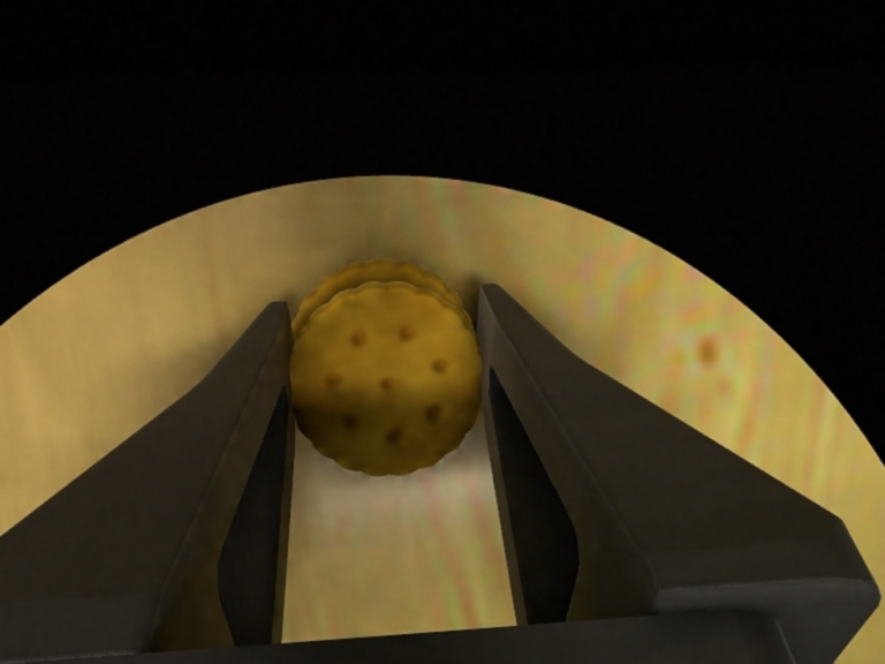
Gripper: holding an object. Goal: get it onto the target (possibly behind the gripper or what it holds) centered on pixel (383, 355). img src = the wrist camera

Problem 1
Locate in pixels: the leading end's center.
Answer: [387, 375]
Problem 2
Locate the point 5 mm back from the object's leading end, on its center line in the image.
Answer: [388, 383]
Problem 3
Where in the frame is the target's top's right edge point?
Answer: [476, 345]
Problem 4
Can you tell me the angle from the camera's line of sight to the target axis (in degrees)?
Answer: 17°
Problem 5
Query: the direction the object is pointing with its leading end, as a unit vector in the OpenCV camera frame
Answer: [-0.11, -0.19, 0.97]
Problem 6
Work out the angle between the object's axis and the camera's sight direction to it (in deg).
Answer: 15°
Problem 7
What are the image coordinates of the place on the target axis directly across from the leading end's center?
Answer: [384, 362]
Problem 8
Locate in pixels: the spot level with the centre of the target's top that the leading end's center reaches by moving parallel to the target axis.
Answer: [386, 369]
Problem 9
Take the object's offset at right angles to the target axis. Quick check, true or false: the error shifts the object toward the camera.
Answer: False
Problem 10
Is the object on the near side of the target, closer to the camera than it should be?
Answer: No
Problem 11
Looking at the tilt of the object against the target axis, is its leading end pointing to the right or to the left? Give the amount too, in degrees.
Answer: Left, 1°
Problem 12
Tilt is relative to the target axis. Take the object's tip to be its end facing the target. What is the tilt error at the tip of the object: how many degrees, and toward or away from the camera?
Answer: 4° away from the camera
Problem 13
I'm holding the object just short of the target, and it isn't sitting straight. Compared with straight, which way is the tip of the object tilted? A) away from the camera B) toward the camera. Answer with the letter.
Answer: A
